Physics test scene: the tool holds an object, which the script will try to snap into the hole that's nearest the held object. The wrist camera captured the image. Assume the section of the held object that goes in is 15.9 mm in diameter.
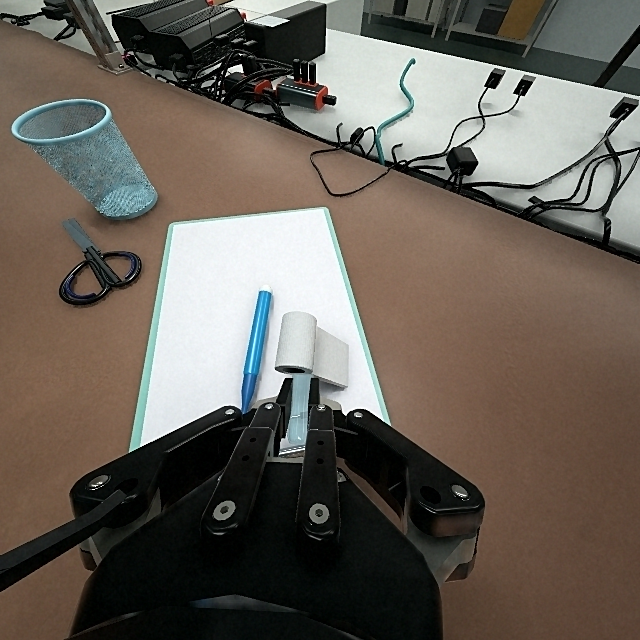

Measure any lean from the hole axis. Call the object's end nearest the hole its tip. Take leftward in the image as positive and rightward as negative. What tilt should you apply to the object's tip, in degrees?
-2°
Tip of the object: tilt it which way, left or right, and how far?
2° to the right
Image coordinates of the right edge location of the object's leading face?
(313, 374)
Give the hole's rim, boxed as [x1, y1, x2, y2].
[282, 367, 304, 373]
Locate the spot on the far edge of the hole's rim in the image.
(293, 373)
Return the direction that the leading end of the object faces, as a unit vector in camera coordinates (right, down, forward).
[0.05, -0.95, 0.32]
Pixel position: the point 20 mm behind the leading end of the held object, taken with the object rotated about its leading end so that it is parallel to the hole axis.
(300, 403)
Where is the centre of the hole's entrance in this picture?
(293, 370)
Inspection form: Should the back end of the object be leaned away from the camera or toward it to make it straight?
The back end should be leaned 8° toward the camera.
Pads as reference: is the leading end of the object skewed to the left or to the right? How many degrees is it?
1 degree right
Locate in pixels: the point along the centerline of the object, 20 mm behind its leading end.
(301, 403)
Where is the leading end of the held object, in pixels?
(303, 374)
